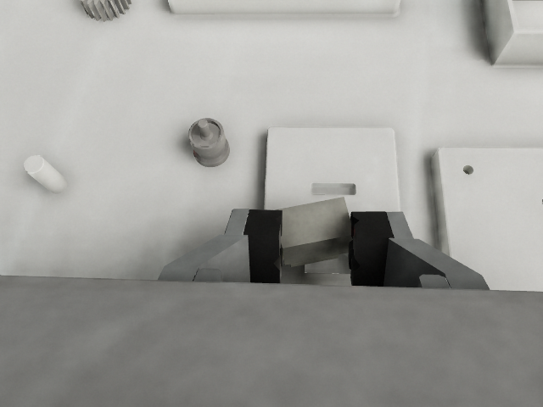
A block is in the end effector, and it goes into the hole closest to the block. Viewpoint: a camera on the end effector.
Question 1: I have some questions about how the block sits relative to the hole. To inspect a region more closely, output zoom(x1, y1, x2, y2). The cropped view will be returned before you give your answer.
zoom(230, 150, 390, 310)
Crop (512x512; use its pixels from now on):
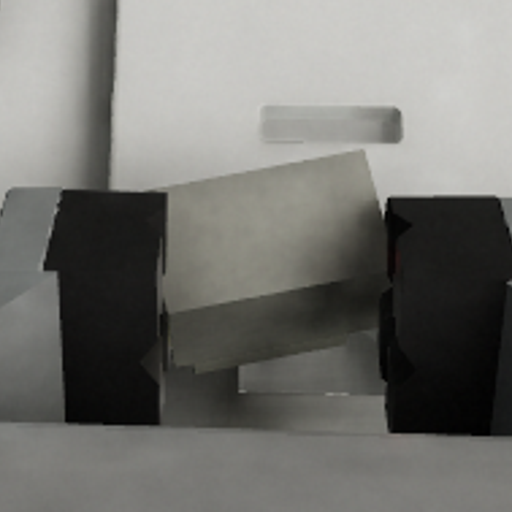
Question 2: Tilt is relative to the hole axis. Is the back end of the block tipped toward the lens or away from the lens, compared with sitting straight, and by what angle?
Away from the lens, 2.8°
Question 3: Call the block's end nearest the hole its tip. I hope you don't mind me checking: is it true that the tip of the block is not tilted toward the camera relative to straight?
No
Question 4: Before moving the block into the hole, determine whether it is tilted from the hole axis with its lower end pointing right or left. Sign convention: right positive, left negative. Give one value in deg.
2.0
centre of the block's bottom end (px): [262, 324]
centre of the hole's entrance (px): [325, 348]
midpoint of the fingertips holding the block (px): [274, 251]
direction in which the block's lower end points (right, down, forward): [0.06, 0.42, 0.90]
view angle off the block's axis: 19.1°
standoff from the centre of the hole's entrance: 4.4 mm
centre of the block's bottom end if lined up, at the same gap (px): [328, 337]
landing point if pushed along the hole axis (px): [260, 335]
